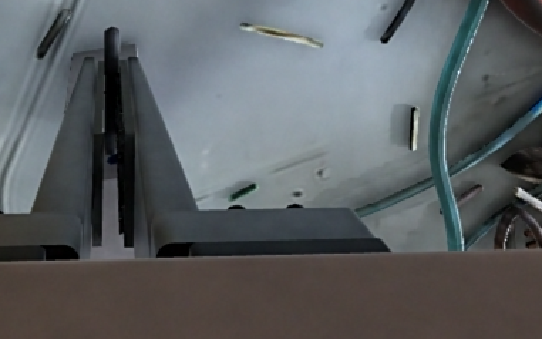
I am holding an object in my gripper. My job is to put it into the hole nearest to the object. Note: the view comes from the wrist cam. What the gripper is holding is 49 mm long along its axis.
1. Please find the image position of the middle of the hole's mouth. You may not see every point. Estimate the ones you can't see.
[117, 158]
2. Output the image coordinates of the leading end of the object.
[110, 155]
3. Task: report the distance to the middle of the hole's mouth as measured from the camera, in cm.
16.9 cm
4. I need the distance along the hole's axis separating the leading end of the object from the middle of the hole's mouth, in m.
0.001 m
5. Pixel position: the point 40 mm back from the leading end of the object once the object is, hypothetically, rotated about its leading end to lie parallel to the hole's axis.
[89, 43]
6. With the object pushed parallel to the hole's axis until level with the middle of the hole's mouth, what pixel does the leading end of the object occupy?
[110, 158]
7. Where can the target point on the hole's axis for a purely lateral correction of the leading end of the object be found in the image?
[117, 155]
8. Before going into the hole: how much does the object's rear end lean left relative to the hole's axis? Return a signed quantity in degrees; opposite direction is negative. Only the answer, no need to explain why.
-8.3
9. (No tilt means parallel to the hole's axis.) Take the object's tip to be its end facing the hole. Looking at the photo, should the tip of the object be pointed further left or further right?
It should be pointed further right.
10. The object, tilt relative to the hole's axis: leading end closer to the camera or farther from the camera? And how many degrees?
Farther, 8.9°
